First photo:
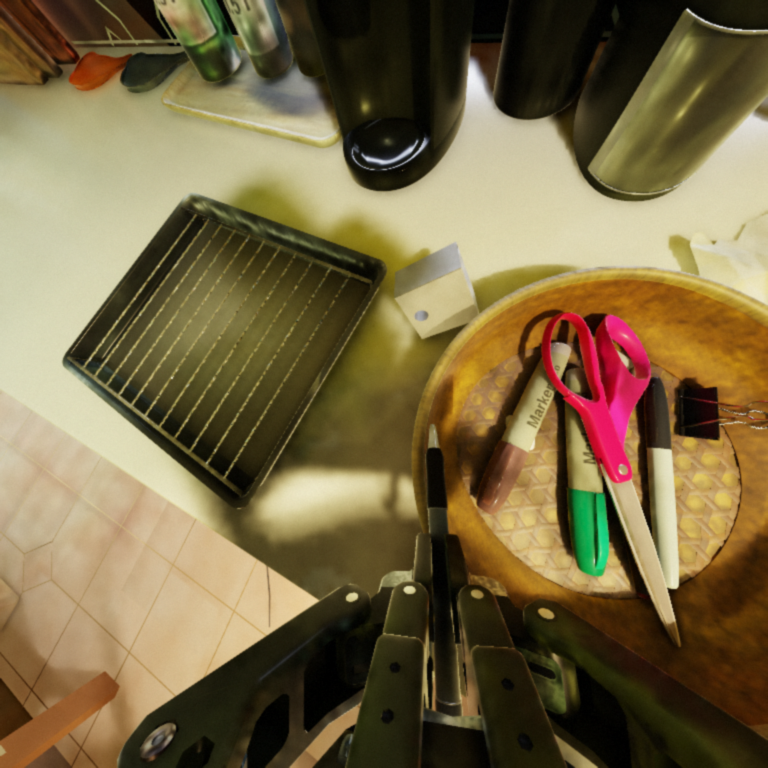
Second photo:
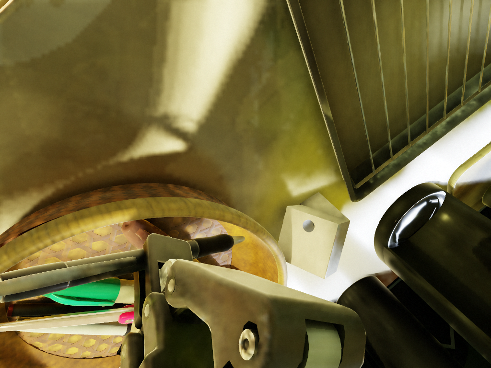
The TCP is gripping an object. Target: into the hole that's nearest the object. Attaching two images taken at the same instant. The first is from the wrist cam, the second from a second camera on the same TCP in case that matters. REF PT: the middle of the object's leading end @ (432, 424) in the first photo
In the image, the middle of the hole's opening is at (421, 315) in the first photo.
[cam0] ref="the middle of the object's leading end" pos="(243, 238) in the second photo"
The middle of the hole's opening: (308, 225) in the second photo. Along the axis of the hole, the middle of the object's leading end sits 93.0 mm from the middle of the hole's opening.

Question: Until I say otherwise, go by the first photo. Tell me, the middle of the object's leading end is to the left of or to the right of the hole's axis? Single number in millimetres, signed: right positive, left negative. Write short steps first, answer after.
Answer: Leading end at (432, 424), hole at (421, 315)
Gap along the axis ≈ 93.0 mm
Pushed straight in, it lands at (425, 320)
Its miss has a component of 4.3 px right
Scale that way ≈ 1.24 px/mm
Offset = 4.3 / 1.24 = 3.5 mm
Answer: 3.5
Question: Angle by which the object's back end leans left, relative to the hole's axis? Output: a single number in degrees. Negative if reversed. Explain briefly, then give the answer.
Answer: Leading end at (432, 424)
50 mm back along its center line: (437, 512)
If it were straight, that would be at (438, 512)
The difference has a component of 0.4 px left
At about 1.93 px/mm, that's 0.4 / 1.93 = 0.2 mm
Its back end leans asin(0.2 / 50) = 0° that way
Answer: 0
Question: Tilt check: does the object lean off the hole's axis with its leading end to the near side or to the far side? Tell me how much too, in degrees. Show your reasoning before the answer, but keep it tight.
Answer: If it were straight, the object would be seen about 66° from end-on
It's seen about 67° from end-on
Its back end leans 67 - 66 = 1° to the far side, so its leading end points to the near side
Answer: 1 degree to the near side
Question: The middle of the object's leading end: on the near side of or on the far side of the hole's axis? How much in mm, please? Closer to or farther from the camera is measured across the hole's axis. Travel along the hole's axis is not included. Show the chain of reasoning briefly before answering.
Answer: The first photo: leading end at (432, 424), hole at (421, 315)
The second photo: leading end at (243, 238), hole at (308, 225)
Let g be the gap along the axis, d the offset away from the first photo's camera, and s the offset to the right in the first photo
s ≈ 3.5 mm
In the first photo it looks 66.9 mm out along the axis: 0.68 g + 0.74 d - 0.01 s = 66.9
In the second photo it looks -2.1 mm across the axis (down is positive): -0.8 d + 0.61 s = -2.1
Solving: g = 92.7 mm, d = 5.3 mm
Answer: 5.3 mm to the far side
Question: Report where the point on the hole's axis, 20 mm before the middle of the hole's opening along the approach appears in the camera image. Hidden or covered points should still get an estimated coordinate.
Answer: (422, 334)
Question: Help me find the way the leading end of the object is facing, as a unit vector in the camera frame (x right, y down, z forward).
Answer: [0.04, -0.85, 0.53]
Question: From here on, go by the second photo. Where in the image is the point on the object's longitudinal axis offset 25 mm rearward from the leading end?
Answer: (219, 243)
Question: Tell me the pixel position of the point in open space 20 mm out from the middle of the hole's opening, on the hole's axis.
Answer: (298, 228)
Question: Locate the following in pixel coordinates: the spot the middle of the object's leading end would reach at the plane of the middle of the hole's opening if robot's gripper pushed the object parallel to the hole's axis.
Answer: (302, 225)
